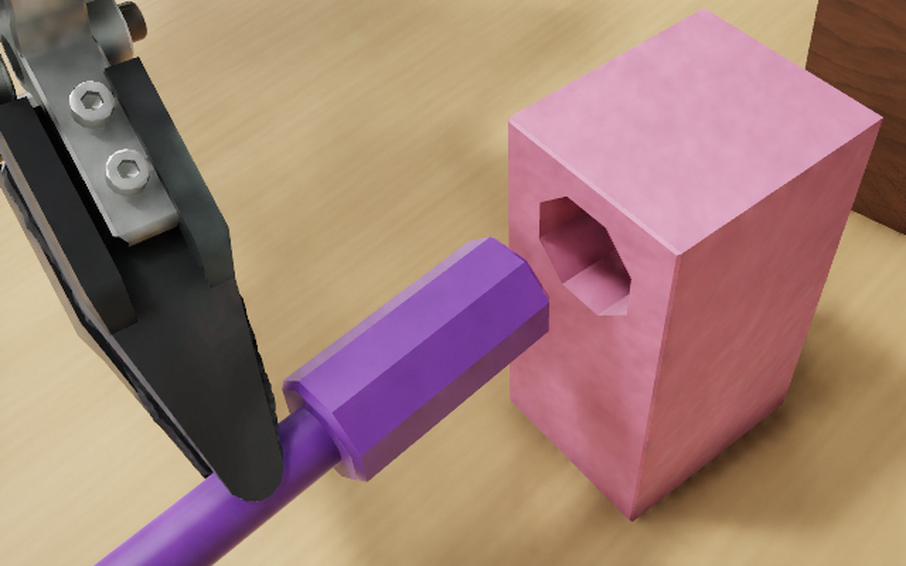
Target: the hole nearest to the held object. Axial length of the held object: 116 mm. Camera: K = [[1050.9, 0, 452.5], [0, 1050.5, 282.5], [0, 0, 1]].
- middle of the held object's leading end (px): (512, 282)
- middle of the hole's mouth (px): (582, 257)
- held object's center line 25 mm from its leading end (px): (396, 374)
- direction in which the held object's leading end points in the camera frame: [0.73, -0.56, 0.40]
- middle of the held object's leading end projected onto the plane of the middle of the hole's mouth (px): (570, 246)
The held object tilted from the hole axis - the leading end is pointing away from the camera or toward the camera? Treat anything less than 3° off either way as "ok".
ok
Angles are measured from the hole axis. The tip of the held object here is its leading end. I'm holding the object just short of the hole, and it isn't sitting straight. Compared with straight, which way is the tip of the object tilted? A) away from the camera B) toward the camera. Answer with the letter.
A
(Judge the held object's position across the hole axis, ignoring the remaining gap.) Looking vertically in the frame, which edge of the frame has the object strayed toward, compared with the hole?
The top edge
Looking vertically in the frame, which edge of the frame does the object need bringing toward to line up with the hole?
The bottom edge
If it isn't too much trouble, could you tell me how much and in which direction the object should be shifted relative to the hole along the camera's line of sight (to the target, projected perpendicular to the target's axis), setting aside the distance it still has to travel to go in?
1 mm toward the camera
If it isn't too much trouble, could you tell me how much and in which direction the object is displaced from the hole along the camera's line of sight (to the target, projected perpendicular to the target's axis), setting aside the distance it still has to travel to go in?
1 mm away from the camera
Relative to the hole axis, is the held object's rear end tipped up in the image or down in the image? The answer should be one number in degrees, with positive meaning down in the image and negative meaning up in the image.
5
